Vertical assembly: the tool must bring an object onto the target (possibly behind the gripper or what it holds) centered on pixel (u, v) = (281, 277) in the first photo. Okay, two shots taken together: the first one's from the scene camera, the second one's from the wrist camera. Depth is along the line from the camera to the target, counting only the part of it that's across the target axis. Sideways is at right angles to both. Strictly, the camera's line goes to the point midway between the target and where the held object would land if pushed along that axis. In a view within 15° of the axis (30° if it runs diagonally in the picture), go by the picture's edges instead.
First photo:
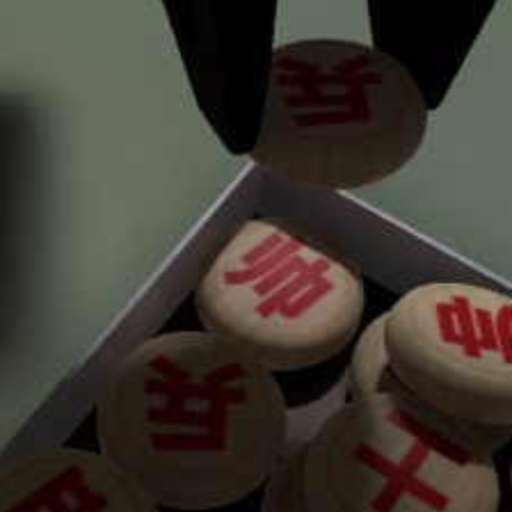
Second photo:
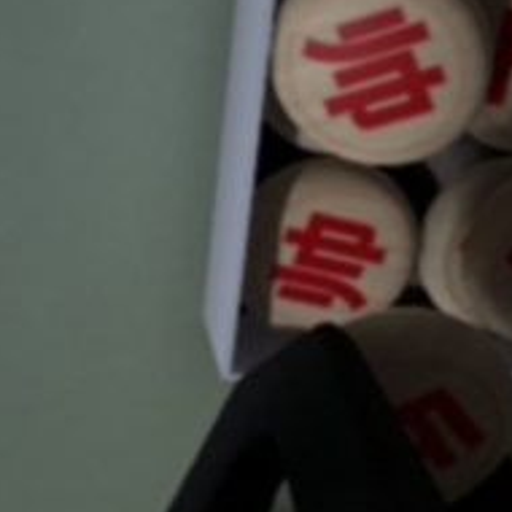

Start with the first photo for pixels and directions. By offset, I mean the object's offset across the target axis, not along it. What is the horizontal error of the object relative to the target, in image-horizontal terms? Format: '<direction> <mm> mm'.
right 2.4 mm

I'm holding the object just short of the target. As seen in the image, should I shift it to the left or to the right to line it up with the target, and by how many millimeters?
To the left, 2.4 mm

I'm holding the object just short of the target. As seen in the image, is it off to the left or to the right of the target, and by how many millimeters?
To the right, 2.4 mm

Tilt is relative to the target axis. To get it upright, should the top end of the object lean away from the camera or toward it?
toward

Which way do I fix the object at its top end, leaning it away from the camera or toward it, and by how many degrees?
Toward the camera, 8.3°

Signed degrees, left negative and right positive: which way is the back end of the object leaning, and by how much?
-4.9°

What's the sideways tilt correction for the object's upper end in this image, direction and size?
Right, 4.9°

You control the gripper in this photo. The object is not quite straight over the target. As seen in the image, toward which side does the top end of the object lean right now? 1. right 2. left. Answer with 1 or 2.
2
